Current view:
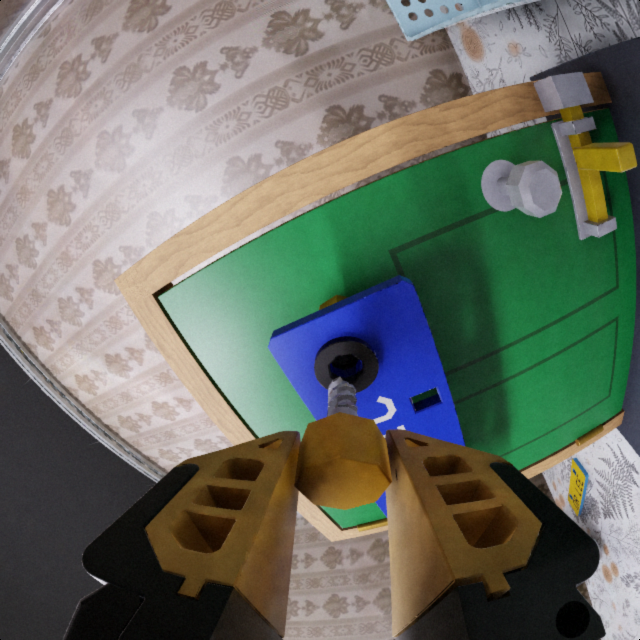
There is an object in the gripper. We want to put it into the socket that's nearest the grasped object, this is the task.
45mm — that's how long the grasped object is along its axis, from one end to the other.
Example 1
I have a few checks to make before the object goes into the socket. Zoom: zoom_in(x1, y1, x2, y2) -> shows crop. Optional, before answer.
zoom_in(270, 330, 410, 470)
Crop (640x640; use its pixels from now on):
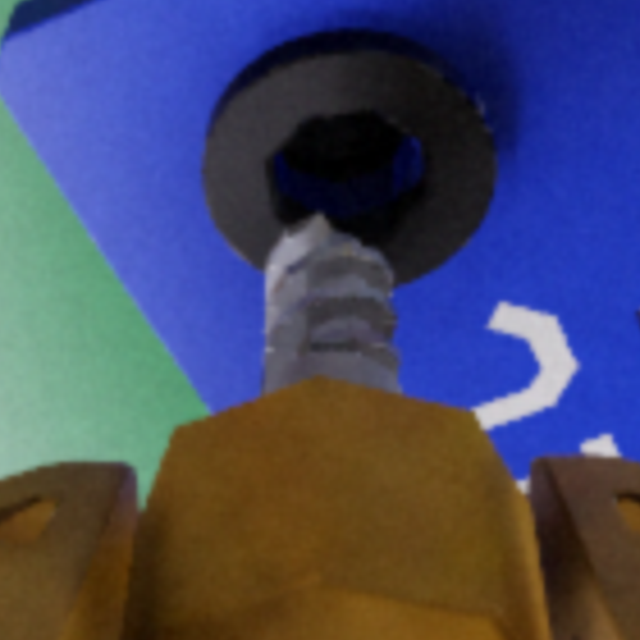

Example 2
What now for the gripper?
Shift the object 1.9 mm to the right and 5.8 mm toward the viewer. Then guide it straight in.
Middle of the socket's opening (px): (349, 180)
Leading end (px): (329, 258)
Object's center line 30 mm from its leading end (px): (332, 533)
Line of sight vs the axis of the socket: 34°
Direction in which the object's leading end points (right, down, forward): [0.05, -0.42, 0.91]
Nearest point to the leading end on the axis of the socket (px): (350, 198)
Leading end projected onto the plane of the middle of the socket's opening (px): (328, 239)
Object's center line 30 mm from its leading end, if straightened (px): (337, 532)
